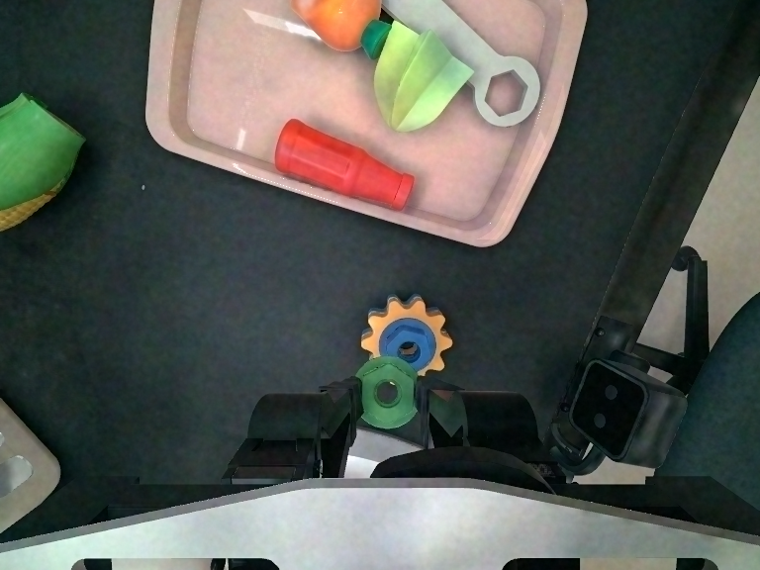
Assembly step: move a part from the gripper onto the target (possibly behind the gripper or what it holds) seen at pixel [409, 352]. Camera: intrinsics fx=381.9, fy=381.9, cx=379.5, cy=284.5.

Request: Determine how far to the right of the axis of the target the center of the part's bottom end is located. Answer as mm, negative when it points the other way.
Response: -14.5

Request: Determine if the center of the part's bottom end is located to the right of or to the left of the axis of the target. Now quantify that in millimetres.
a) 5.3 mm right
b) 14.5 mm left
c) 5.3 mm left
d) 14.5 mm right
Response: b

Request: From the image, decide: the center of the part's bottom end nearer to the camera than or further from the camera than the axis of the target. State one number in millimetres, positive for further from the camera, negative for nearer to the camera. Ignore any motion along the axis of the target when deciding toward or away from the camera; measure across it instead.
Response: 6.6

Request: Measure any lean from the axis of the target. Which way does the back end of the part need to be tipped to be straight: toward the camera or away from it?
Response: The back end needs to be tipped away from the camera.

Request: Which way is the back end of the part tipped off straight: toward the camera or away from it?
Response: The back end is tipped toward the camera.

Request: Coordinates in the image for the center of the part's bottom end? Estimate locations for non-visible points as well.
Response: (387, 391)

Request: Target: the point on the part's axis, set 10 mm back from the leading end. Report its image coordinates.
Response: (387, 392)

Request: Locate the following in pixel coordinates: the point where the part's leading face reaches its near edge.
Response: (381, 356)

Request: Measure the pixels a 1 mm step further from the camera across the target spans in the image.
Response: 1.7

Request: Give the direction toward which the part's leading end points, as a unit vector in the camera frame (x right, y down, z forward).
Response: [-0.01, 0.20, 0.98]

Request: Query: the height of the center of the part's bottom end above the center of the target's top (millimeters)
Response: 29.8

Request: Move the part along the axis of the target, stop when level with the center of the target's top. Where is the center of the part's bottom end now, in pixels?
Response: (385, 367)

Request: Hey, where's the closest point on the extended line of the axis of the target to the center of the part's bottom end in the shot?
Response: (414, 374)

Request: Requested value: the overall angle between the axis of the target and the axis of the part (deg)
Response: 22
